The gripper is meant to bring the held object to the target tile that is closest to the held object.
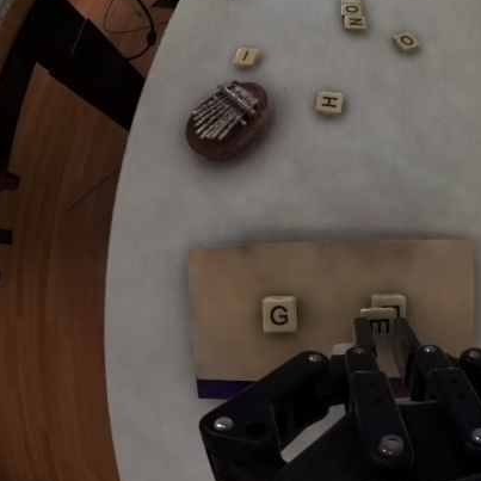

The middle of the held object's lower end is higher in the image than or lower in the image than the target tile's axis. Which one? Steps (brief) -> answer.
Leading end at (377, 325), target tile at (390, 312)
Gap along the axis ≈ 13.5 mm
Pushed straight on, it lands at (373, 321)
Its miss has a component of 9.4 px toward the bottom of the picture
Scale that way ≈ 1.65 px/mm
Offset = 9.4 / 1.65 = 5.7 mm
Answer: Lower
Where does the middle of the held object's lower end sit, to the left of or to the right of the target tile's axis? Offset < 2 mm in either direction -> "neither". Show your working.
Leading end at (377, 325), target tile at (390, 312)
Gap along the axis ≈ 13.5 mm
Pushed straight on, it lands at (373, 321)
Its miss has a component of 16.4 px left
Scale that way ≈ 1.63 px/mm
Offset = 16.4 / 1.63 = 10.1 mm
Answer: Left
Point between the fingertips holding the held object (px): (378, 334)
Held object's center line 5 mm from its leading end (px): (378, 326)
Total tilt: 1°
